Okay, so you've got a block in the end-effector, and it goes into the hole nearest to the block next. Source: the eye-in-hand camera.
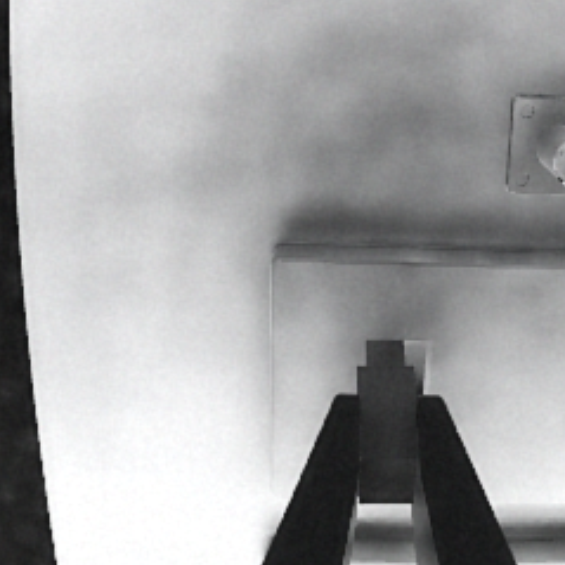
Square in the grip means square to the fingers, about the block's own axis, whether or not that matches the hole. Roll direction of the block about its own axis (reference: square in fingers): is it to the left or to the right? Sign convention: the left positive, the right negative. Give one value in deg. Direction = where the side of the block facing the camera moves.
2
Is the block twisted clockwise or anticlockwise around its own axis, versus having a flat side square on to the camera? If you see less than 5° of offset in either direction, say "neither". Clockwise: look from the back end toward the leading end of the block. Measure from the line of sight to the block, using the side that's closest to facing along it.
neither
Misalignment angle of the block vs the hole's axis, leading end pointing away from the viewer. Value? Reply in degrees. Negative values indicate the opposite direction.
-12
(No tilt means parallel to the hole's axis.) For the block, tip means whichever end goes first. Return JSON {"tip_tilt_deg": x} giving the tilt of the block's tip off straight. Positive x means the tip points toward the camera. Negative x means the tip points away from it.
{"tip_tilt_deg": 12}
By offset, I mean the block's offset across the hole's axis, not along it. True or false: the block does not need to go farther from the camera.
False
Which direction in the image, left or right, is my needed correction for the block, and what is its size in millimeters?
Right, 4.4 mm
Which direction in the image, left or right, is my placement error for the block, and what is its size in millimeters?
Left, 4.4 mm
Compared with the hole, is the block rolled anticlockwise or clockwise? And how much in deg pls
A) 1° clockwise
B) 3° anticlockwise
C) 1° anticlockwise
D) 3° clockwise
B
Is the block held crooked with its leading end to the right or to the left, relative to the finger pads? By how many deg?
0°
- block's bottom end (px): (384, 382)
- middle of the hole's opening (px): (409, 389)
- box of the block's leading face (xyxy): [365, 339, 403, 422]
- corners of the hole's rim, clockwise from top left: (391, 340), (433, 341), (425, 435), (386, 434)
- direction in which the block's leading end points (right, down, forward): [0.03, -0.48, 0.88]
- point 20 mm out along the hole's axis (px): (416, 441)
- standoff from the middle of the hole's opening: 5.6 mm
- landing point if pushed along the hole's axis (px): (383, 369)
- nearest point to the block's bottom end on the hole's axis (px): (411, 402)
